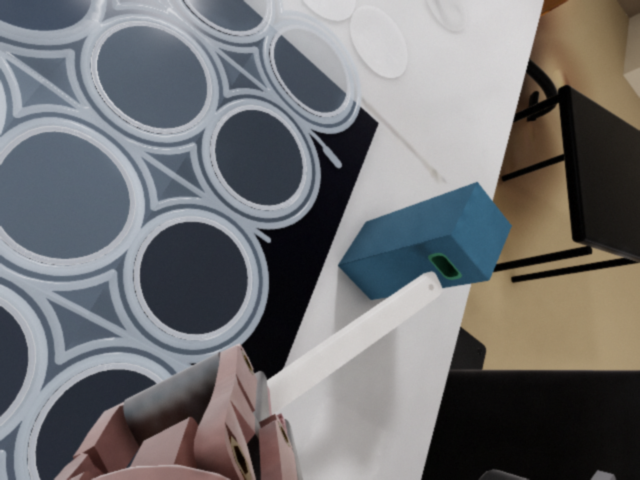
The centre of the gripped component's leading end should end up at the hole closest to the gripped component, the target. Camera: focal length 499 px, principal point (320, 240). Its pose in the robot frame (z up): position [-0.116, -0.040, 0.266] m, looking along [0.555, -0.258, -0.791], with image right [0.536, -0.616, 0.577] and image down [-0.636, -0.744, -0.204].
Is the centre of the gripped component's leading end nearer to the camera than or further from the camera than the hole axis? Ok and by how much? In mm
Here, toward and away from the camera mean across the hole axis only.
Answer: nearer, 0.1 mm

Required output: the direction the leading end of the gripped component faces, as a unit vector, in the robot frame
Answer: [0.95, -0.30, 0.12]

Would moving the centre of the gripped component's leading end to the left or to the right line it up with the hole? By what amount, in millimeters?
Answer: right, 0.5 mm

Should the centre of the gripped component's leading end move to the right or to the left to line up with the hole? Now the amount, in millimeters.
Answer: right, 0.5 mm

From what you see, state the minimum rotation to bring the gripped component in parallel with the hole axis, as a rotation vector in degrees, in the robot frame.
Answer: [-1, 7, 22]

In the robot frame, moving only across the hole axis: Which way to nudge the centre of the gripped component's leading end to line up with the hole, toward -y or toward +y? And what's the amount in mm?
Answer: -y, 0.4 mm

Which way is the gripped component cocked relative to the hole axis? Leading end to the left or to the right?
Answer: right

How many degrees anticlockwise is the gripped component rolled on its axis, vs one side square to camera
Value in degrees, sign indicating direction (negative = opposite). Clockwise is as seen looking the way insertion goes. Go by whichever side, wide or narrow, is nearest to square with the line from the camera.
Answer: -18.6

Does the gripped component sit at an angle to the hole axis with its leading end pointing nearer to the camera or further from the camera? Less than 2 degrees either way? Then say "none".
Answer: further

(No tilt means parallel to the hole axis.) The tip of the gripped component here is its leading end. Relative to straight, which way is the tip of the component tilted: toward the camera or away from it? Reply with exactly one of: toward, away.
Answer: away
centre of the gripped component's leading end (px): (436, 280)
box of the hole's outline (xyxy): [431, 255, 458, 277]
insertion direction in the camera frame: [0.48, -0.70, 0.53]
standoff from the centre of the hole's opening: 9.5 mm
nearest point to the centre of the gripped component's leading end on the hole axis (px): (437, 281)
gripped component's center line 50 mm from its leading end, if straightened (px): (392, 371)
